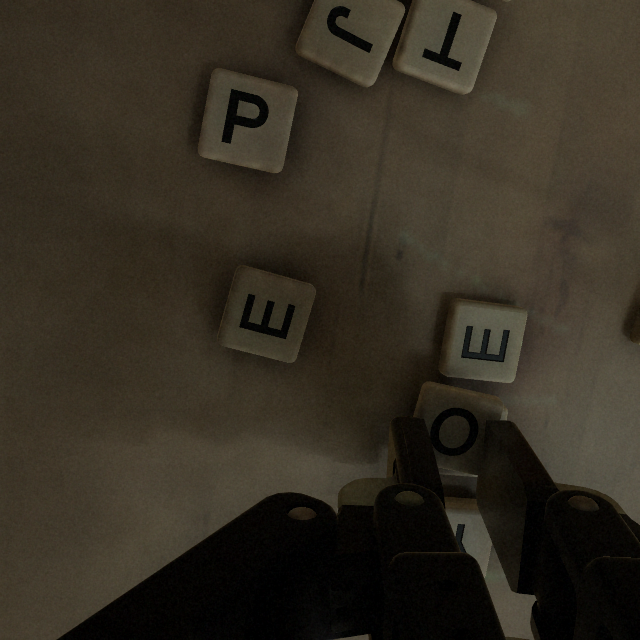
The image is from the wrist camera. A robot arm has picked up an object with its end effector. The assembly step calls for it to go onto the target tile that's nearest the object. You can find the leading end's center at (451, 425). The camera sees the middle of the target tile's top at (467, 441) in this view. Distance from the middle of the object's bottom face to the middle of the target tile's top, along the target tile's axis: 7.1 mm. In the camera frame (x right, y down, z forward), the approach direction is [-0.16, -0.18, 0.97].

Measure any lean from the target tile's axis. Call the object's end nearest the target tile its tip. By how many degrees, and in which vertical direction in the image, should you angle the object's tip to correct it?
4° down
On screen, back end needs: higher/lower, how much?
Higher, 4°
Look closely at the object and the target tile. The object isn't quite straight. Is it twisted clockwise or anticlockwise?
clockwise
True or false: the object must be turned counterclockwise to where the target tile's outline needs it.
True
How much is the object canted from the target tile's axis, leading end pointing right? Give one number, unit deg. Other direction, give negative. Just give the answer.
+7
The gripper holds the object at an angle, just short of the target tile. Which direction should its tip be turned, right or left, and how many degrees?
Left, 7 degrees
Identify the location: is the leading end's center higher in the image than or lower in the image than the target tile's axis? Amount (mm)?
Higher, 6.8 mm
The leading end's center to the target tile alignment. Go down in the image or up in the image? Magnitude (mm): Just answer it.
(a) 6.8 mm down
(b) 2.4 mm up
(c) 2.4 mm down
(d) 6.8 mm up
a
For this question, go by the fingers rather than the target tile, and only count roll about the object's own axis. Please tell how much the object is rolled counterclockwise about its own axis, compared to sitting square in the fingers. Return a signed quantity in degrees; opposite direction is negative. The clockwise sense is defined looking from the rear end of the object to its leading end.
-11
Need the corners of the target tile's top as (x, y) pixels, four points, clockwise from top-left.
(437, 400), (510, 407), (496, 480), (424, 474)
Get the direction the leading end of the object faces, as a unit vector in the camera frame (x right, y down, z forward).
[-0.04, -0.25, 0.97]
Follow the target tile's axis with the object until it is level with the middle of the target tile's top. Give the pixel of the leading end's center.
(441, 415)
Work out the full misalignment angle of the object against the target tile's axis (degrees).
8°
